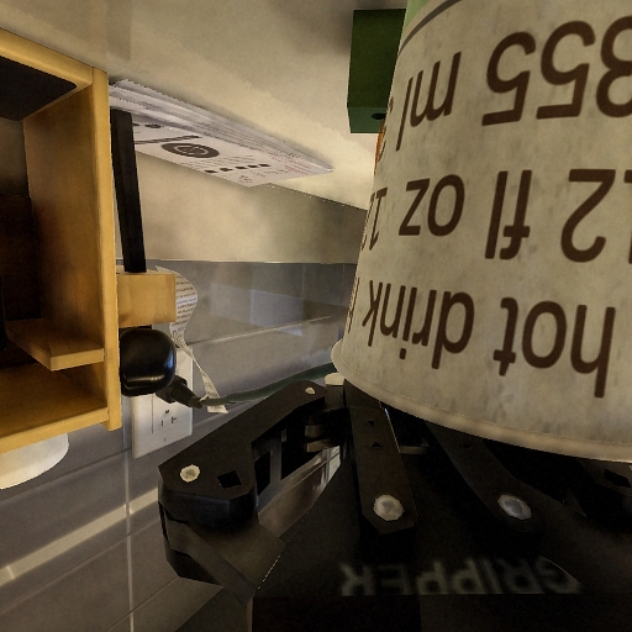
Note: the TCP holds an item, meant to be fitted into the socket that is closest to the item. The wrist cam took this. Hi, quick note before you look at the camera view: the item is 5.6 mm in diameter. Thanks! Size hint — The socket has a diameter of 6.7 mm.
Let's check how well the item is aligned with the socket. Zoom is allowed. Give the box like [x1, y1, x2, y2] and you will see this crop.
[340, 50, 470, 180]
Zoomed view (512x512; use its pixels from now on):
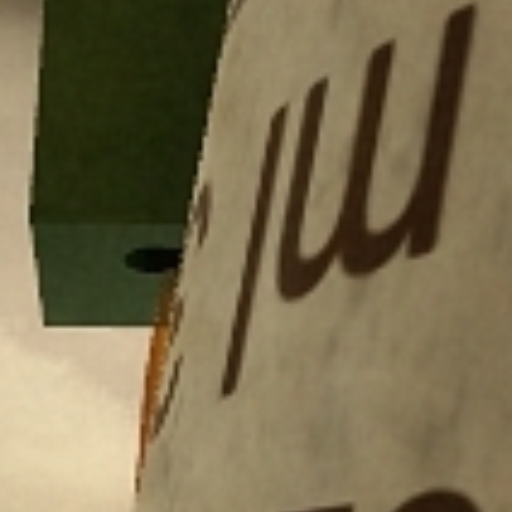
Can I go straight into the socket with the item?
Not yet. Swing the item's back end 6.2° toward the viewer, pivoting on its leading end. Shift the item 2.5 mm to the left and 1.8 mm away from the viewer. Then push it straight in.
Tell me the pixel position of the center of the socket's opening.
(157, 260)
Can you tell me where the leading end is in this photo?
(182, 270)
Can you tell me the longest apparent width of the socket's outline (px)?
68
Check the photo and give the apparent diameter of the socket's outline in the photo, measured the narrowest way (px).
27
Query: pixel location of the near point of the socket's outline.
(158, 246)
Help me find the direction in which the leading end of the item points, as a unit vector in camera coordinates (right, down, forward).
[0.04, -0.96, -0.29]
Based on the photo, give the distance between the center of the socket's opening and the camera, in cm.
15.6 cm
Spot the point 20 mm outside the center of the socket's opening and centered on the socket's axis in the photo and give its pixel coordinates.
(138, 475)
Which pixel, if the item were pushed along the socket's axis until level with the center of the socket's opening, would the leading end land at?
(184, 252)
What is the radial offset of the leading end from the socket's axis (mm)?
3.1
